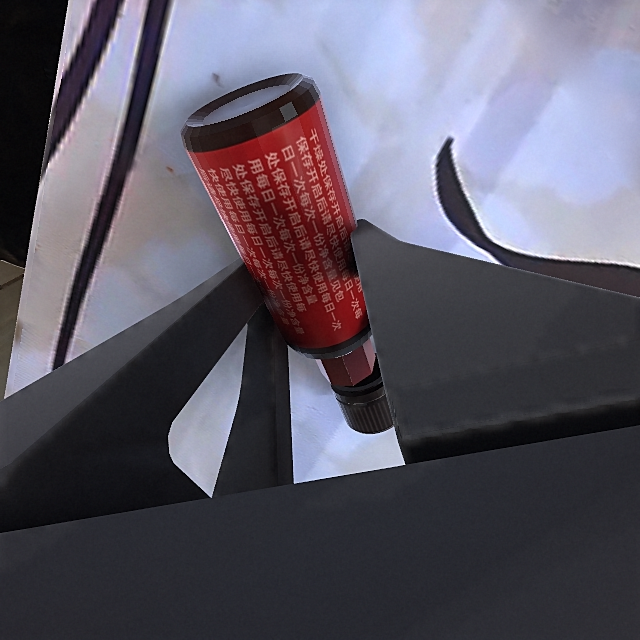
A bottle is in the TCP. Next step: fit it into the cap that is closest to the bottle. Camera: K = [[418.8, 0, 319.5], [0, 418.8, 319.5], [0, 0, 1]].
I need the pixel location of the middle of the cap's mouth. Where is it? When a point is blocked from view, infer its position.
(361, 371)
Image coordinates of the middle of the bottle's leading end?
(348, 364)
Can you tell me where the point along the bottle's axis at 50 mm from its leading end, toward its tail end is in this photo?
(283, 199)
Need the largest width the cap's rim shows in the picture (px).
52 px
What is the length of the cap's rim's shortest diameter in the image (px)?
29 px
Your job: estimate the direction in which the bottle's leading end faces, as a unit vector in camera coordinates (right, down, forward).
[0.30, 0.72, 0.63]
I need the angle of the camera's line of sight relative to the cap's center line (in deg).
56.7 deg
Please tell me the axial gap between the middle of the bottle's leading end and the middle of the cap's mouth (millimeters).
7.7 mm
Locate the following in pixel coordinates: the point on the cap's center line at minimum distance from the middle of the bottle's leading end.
(353, 349)
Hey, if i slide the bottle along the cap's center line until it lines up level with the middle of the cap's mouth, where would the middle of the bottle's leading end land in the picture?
(356, 386)
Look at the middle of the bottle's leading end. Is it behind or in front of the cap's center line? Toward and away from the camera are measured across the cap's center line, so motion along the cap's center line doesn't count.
In front
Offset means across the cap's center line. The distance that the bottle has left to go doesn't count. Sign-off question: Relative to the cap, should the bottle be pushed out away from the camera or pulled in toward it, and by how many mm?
Out away from the camera, 6.5 mm
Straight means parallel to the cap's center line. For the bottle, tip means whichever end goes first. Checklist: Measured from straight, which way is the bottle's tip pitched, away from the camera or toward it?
The tip is pitched 14.4° away from the camera.
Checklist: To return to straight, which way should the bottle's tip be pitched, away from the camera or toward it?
The tip should be pitched 14.4° toward the camera.
